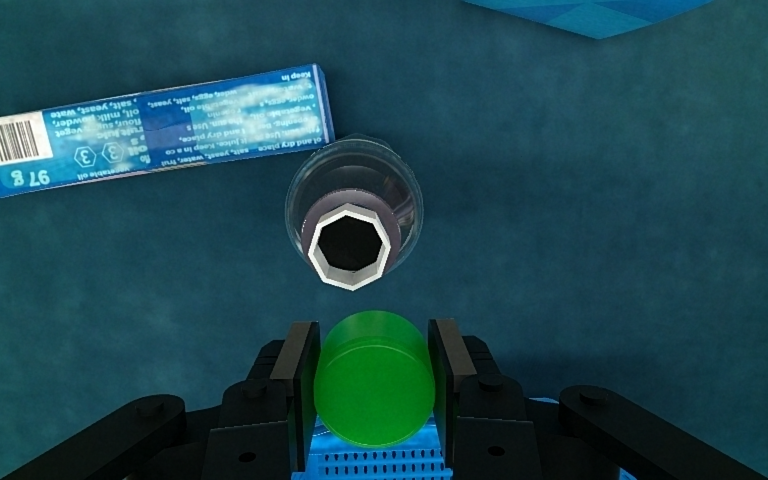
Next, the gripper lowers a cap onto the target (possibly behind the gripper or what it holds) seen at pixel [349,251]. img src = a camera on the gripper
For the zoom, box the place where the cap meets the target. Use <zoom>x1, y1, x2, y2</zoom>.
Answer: <zoom>210, 80, 550, 420</zoom>
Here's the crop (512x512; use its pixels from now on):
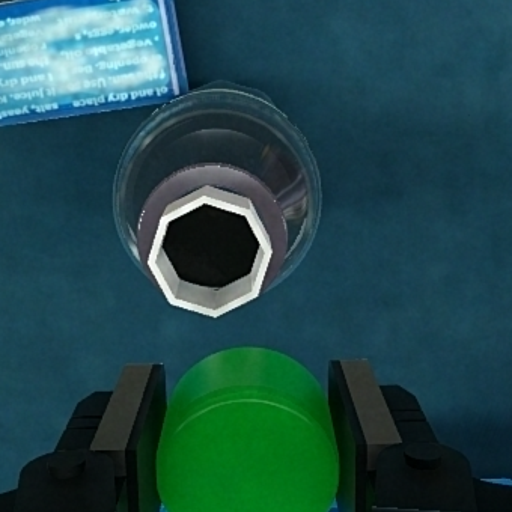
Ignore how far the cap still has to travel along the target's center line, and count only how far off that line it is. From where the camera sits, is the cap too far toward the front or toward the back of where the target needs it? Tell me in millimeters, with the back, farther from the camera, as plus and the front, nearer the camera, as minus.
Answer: +26.6 mm
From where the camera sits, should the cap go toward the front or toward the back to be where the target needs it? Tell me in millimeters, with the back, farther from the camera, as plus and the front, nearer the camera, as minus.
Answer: -26.6 mm
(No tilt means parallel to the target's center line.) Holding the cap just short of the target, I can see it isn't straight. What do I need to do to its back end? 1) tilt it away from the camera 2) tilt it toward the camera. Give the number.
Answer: 2
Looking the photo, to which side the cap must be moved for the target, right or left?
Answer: Left
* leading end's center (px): (248, 425)
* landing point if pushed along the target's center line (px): (246, 382)
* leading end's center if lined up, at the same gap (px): (206, 284)
